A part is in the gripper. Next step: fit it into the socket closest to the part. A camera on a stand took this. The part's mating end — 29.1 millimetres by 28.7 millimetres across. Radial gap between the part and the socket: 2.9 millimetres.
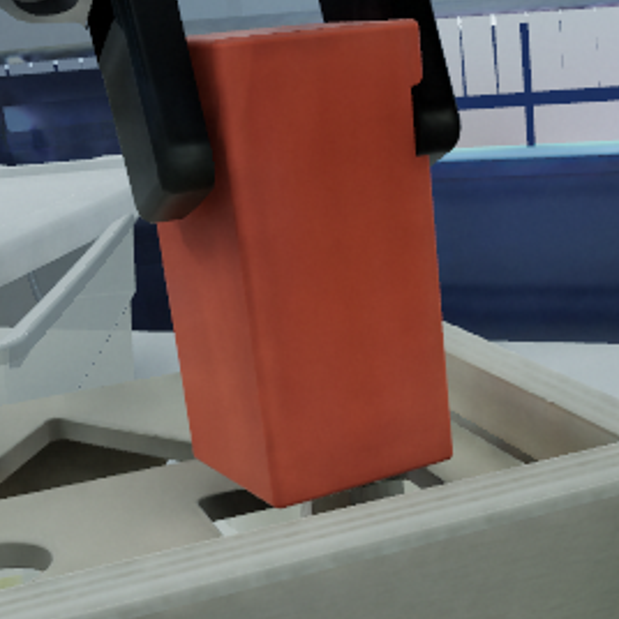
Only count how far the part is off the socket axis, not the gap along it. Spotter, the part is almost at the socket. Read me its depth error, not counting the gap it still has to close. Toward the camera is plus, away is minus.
-3.8 mm
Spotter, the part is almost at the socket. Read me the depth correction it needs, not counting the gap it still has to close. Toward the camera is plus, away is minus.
+3.8 mm
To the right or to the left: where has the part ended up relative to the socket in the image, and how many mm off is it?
To the left, 1.7 mm
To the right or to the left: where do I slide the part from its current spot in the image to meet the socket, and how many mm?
To the right, 1.7 mm
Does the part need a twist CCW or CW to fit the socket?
It needs a 9° twist CW.
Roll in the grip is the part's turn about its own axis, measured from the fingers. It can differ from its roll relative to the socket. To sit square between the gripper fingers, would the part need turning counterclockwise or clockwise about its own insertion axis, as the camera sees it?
Clockwise
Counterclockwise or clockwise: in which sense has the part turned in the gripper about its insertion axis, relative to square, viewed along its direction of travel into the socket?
Counterclockwise
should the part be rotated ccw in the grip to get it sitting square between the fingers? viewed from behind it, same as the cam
no
